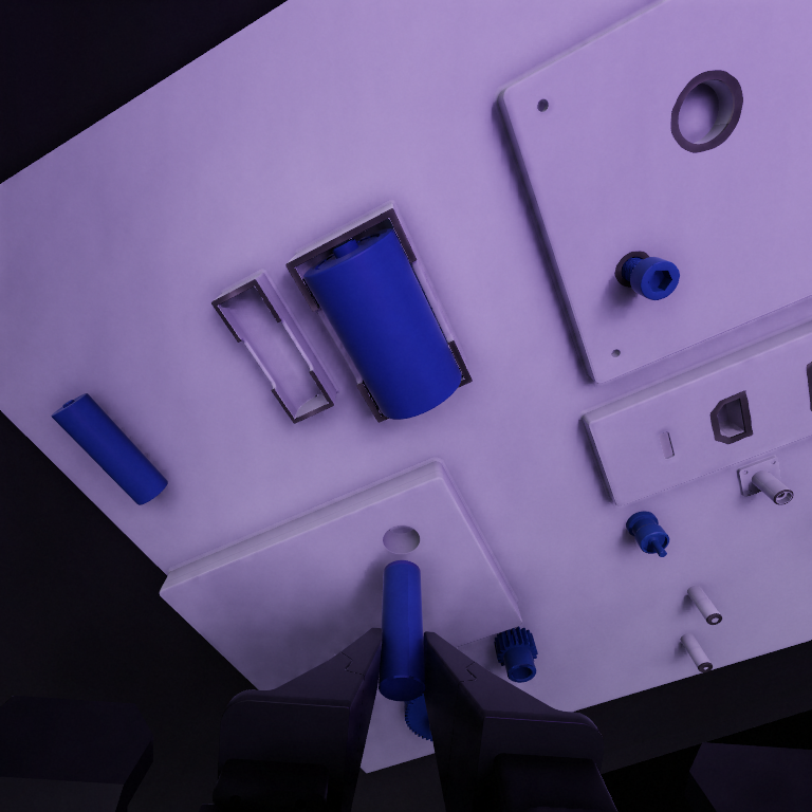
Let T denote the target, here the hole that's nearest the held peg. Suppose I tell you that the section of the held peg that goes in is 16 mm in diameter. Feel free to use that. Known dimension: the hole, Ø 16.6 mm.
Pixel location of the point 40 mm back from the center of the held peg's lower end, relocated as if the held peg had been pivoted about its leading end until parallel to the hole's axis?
(404, 658)
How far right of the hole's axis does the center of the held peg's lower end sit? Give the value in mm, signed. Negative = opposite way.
0
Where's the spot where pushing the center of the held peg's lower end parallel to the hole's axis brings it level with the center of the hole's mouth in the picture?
(401, 545)
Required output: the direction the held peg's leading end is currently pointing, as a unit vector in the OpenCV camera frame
[-0.01, -0.52, 0.86]
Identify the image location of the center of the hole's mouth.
(401, 540)
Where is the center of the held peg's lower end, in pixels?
(401, 572)
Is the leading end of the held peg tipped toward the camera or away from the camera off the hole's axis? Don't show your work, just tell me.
toward
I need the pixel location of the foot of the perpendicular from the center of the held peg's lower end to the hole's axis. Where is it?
(402, 567)
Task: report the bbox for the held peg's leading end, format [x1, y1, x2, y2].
[383, 559, 420, 584]
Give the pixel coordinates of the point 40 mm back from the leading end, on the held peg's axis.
(401, 663)
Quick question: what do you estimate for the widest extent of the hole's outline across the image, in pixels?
37 px
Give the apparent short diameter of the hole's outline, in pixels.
28 px
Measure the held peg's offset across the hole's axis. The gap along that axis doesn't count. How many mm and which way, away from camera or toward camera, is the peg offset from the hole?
3 mm away from the camera.
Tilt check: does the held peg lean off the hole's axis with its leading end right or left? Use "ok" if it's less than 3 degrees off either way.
ok
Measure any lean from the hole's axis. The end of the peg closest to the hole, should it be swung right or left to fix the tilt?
It should be swung left.
